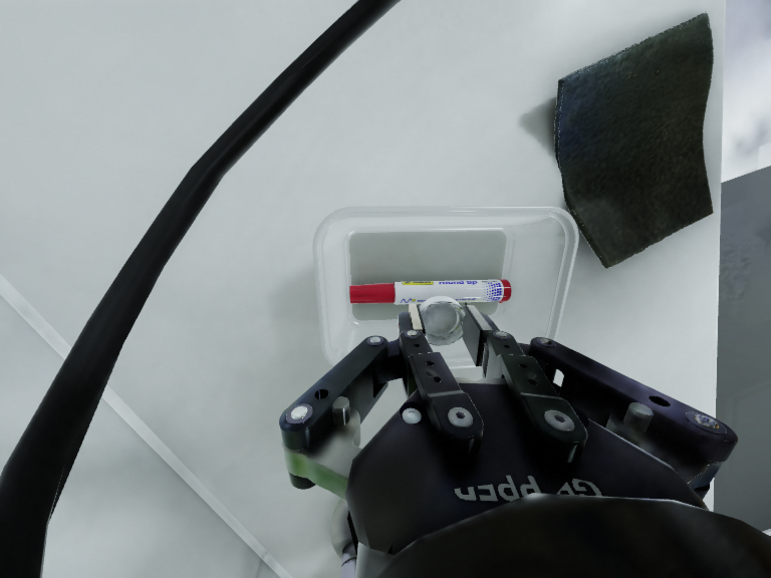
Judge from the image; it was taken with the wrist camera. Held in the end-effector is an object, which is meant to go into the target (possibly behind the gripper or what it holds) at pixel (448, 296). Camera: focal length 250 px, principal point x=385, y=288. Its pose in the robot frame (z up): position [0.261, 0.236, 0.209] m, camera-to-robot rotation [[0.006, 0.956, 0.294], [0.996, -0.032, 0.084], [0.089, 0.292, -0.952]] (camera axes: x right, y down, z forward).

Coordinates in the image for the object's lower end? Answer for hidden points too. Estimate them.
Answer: x=439, y=317
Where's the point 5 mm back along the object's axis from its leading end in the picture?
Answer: x=440, y=320
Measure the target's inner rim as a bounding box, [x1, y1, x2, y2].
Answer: [314, 210, 581, 373]
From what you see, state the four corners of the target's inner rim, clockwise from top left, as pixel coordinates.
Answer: x=314, y=212, x=581, y=210, x=549, y=360, x=328, y=373
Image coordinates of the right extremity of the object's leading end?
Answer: x=463, y=317
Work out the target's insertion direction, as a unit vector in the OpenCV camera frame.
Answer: [-0.09, -0.29, 0.95]
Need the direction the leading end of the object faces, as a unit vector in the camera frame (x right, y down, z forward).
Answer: [0.03, -0.33, 0.94]
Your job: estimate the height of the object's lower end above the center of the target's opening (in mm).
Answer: 4.1
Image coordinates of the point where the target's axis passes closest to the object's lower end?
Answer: x=450, y=298
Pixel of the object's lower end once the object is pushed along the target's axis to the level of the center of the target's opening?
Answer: x=437, y=315
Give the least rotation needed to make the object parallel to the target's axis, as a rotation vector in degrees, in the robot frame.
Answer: [-7, -2, 0]
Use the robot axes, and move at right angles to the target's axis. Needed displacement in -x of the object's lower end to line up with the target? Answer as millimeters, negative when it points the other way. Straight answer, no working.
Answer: 13.2
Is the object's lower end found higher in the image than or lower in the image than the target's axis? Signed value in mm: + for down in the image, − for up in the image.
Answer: 13.2
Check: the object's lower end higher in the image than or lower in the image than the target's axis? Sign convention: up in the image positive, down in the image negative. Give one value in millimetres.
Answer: -13.2
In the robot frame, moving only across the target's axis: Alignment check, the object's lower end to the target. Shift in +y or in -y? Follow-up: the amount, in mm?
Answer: 6.7 mm +y
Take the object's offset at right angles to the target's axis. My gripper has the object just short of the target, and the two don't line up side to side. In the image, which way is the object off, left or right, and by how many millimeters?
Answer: Left, 6.6 mm
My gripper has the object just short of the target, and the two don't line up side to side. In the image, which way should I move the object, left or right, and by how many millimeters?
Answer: Right, 6.6 mm
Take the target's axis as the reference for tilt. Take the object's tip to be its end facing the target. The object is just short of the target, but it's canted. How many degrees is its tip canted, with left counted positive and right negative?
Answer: -7°
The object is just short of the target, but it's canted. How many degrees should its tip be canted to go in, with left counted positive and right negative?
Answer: +7°
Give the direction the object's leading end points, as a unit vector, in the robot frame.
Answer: [-0.04, 0.12, -0.99]
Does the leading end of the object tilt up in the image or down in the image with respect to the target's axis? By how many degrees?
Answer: 2 degrees up
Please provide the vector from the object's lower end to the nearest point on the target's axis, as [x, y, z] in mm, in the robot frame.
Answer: [-13.2, 6.7, 0.0]
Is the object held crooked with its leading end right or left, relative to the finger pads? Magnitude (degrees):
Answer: 0 degrees
